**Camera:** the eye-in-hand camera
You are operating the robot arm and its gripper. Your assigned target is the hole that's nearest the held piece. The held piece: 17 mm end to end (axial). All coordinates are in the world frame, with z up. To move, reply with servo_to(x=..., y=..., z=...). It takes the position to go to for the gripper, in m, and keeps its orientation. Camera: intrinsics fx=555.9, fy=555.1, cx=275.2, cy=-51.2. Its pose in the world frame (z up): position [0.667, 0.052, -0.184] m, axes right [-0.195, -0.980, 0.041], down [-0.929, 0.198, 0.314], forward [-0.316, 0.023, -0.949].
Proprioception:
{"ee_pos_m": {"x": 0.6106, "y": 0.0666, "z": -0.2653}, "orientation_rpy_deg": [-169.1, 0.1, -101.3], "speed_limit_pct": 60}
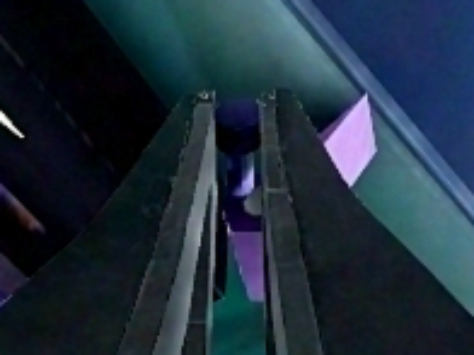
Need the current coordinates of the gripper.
{"x": 0.6106, "y": 0.0666, "z": -0.2653}
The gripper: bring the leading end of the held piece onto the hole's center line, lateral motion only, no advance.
servo_to(x=0.6106, y=0.0631, z=-0.2636)
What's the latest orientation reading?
[-169.1, 0.1, -101.3]
